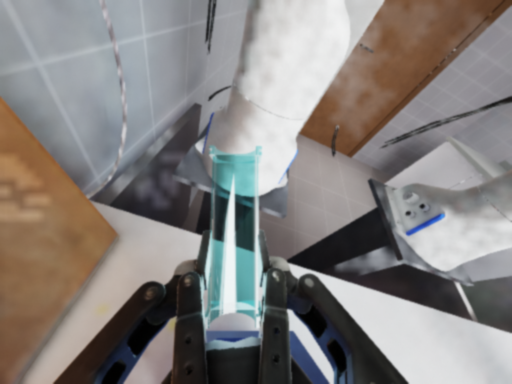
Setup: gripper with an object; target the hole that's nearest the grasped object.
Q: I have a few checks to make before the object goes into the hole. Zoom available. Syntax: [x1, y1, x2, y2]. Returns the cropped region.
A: [100, 94, 390, 384]
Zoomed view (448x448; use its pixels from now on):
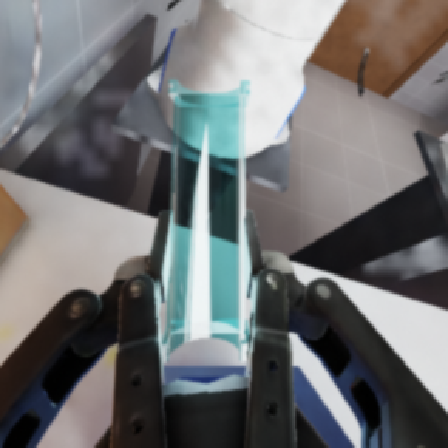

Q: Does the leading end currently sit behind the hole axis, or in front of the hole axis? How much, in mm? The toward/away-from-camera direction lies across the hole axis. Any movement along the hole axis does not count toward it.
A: Behind, 2 mm

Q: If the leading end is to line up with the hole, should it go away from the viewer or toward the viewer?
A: Toward

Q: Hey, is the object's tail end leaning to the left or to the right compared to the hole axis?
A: Left

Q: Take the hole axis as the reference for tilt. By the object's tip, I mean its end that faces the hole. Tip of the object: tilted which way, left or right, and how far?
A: 11.2° to the right

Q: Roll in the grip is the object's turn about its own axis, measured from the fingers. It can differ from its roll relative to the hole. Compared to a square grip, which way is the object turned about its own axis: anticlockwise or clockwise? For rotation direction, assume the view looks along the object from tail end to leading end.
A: Clockwise

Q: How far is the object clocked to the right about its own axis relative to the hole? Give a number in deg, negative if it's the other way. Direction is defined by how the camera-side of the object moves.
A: -15.7

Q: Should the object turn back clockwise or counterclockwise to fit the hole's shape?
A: counterclockwise

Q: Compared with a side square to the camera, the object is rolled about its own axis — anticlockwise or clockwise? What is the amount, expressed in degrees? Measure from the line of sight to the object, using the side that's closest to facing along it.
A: Clockwise, 5.2°
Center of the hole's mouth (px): (228,398)
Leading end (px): (206,346)
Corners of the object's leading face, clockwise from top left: (169,334), (248,333), (250,361), (157,362)
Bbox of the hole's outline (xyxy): [178, 376, 283, 427]
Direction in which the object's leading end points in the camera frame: [0.00, 0.99, -0.13]
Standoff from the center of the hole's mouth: 19 mm
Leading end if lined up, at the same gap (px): (236,356)
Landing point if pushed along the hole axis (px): (198,387)
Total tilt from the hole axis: 11.2°
